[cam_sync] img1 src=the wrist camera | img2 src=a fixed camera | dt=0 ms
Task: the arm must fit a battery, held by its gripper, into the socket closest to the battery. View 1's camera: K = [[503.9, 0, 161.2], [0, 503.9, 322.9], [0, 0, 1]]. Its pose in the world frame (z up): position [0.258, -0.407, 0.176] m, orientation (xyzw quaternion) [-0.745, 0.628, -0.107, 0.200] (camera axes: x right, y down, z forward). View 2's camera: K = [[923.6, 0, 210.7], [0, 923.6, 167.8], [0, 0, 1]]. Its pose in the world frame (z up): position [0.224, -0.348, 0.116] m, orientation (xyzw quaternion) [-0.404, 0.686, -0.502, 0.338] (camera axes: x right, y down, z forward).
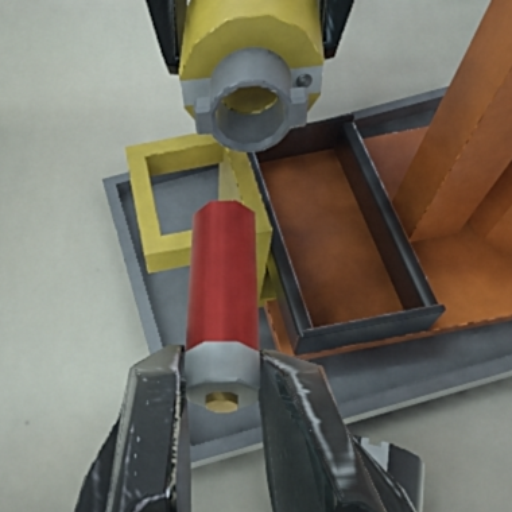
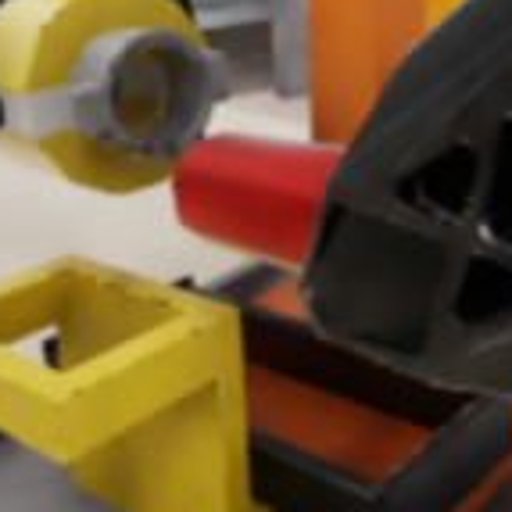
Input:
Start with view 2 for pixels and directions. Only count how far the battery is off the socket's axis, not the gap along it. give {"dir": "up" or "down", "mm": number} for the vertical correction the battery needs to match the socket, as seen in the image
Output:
{"dir": "up", "mm": 11.5}
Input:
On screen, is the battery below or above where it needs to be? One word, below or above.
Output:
below
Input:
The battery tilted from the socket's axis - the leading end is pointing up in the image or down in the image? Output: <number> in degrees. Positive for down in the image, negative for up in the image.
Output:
1.1
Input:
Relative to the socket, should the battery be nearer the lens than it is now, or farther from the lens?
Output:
Farther
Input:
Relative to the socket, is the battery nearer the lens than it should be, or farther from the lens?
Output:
Nearer
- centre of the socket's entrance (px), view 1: (249, 119)
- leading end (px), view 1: (224, 219)
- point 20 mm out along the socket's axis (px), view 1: (249, 181)
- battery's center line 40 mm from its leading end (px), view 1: (222, 377)
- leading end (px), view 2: (215, 186)
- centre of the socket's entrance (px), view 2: (161, 94)
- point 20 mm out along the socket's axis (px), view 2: (233, 102)
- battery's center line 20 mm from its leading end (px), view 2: (311, 208)
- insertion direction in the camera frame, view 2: [-0.53, -0.12, 0.84]
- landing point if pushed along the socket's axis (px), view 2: (139, 166)
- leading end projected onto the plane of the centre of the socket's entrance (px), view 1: (226, 154)
